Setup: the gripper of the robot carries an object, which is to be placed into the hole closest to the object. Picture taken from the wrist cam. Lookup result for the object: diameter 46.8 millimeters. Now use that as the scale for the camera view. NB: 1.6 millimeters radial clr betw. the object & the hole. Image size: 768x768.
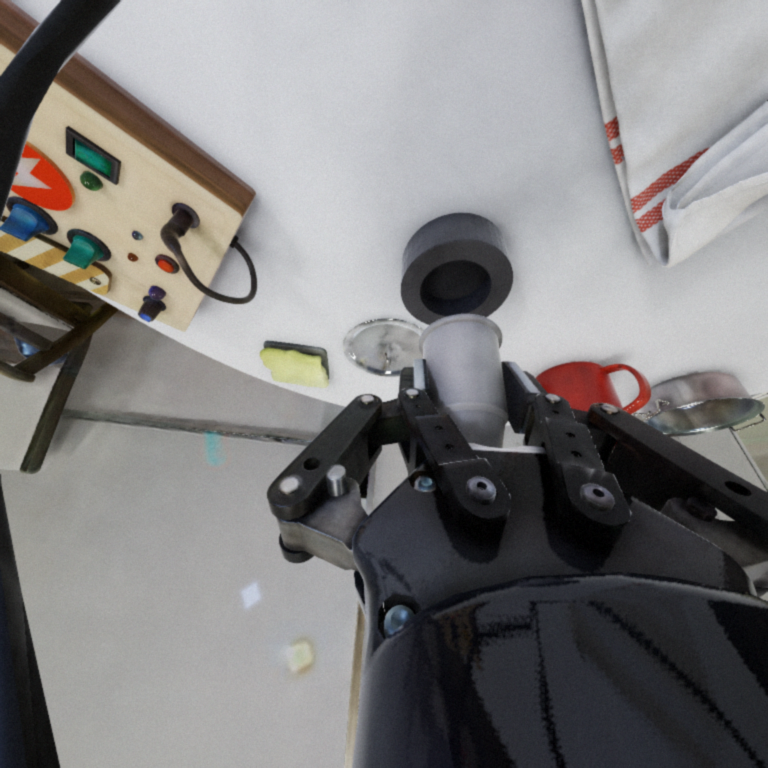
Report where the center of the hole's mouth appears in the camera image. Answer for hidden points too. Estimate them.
[454, 291]
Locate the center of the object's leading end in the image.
[458, 341]
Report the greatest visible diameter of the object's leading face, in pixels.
83 px
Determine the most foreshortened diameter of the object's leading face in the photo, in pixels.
51 px
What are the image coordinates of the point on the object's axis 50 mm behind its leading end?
[465, 419]
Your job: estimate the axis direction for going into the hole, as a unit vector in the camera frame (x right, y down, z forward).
[0.06, -0.85, 0.53]
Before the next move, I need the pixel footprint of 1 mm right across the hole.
1.4
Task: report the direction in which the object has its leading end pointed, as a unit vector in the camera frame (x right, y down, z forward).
[0.07, -0.85, 0.52]
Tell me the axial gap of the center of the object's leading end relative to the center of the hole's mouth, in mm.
57.7 mm
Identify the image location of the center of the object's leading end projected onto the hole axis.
[461, 354]
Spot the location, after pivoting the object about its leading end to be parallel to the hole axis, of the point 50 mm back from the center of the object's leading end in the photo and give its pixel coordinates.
[466, 419]
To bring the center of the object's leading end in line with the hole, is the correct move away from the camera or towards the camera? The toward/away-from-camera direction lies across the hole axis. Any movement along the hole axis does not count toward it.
away
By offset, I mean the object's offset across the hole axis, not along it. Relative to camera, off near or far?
Near
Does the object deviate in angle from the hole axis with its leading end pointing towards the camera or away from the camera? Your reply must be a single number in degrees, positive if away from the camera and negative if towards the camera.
-1
